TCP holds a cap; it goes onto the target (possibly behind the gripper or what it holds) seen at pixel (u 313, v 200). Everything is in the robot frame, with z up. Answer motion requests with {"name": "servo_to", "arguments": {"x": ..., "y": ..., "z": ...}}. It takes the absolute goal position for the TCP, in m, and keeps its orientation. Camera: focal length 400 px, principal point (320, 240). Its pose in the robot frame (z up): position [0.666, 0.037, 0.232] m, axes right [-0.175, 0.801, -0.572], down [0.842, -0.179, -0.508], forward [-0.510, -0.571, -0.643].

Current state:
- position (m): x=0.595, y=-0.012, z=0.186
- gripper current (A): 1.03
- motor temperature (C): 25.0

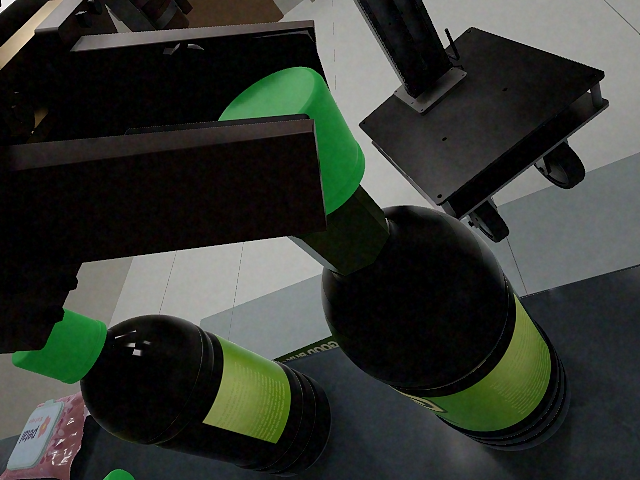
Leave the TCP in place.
{"name": "servo_to", "arguments": {"x": 0.595, "y": -0.012, "z": 0.186}}
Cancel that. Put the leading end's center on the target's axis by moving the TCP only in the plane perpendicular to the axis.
{"name": "servo_to", "arguments": {"x": 0.598, "y": -0.014, "z": 0.186}}
